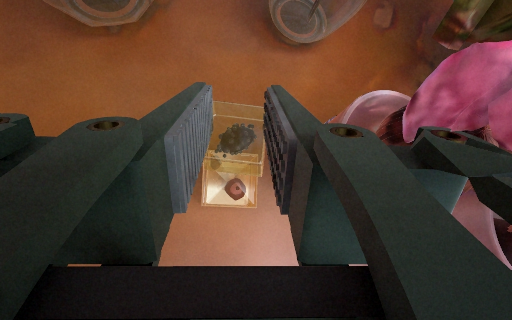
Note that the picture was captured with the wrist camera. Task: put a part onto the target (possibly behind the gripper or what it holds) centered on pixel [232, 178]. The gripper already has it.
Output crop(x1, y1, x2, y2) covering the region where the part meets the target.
crop(160, 80, 330, 250)
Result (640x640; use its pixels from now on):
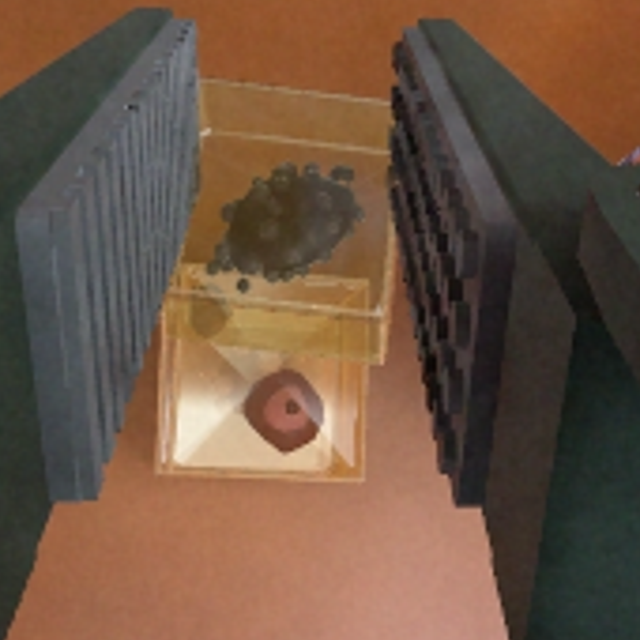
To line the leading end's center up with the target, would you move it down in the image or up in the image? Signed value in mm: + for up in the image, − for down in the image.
-15.6
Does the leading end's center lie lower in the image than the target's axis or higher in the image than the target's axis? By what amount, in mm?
15.6 mm higher
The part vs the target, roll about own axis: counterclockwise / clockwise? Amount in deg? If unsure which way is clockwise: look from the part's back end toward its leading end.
6° clockwise
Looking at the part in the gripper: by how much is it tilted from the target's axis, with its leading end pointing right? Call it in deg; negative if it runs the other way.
+11
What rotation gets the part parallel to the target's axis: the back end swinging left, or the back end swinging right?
right
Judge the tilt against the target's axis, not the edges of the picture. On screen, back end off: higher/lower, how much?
Higher, 8°
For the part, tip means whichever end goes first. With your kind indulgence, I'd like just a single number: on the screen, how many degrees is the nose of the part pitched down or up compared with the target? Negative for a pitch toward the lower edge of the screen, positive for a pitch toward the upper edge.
-8°
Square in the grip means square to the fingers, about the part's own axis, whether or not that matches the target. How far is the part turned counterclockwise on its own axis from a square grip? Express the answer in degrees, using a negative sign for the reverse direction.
-6
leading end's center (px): (289, 242)
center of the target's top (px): (273, 372)
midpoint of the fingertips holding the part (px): (294, 113)
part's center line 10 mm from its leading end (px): (288, 211)
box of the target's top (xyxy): [164, 260, 371, 484]
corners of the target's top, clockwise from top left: (180, 260), (371, 278), (365, 484), (164, 476)
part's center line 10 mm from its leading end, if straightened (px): (303, 222)
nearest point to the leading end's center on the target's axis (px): (294, 356)
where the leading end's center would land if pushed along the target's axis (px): (269, 271)
